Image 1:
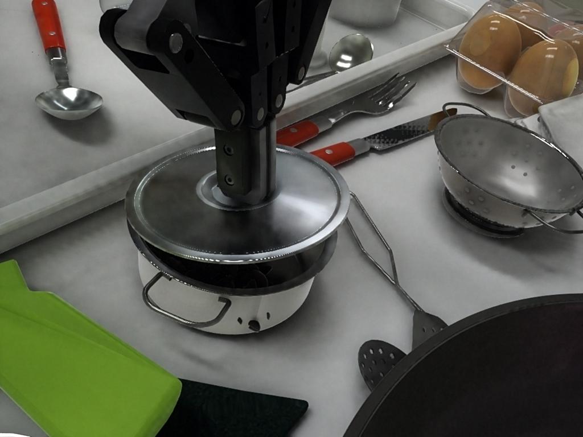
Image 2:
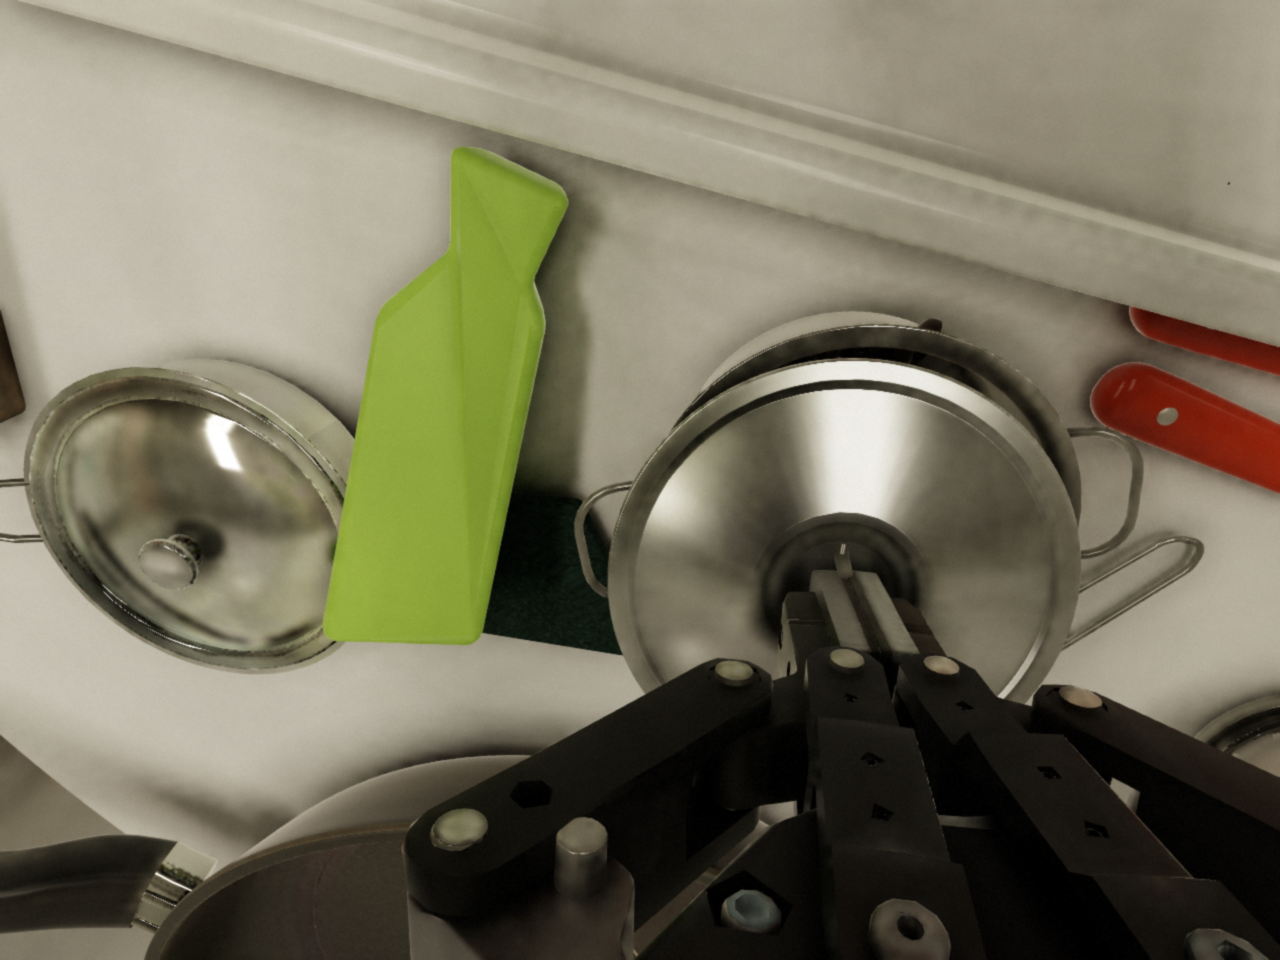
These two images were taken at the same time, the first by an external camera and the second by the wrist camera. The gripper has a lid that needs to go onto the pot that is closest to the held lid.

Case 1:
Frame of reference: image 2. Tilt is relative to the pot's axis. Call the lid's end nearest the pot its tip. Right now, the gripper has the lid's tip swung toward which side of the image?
Left

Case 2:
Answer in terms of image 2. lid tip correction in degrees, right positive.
4

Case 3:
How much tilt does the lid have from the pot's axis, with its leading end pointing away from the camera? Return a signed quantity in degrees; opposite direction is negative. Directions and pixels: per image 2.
10

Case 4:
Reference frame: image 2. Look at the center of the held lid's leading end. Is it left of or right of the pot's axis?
Left

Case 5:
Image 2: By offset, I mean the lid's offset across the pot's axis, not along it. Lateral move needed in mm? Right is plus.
6.7 mm

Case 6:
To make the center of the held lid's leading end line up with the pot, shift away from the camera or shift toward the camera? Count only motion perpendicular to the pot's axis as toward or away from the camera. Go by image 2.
Toward

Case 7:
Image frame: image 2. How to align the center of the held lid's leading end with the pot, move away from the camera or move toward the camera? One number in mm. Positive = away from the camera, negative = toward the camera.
-1.5
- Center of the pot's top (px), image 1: (234, 216)
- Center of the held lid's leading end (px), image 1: (239, 196)
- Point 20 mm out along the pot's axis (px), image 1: (239, 183)
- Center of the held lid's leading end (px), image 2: (835, 587)
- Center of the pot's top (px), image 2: (853, 531)
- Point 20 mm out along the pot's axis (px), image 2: (867, 580)
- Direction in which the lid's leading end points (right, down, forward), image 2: [0.08, -0.29, 0.95]
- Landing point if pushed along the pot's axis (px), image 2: (826, 542)
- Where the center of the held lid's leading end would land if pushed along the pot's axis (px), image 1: (234, 226)
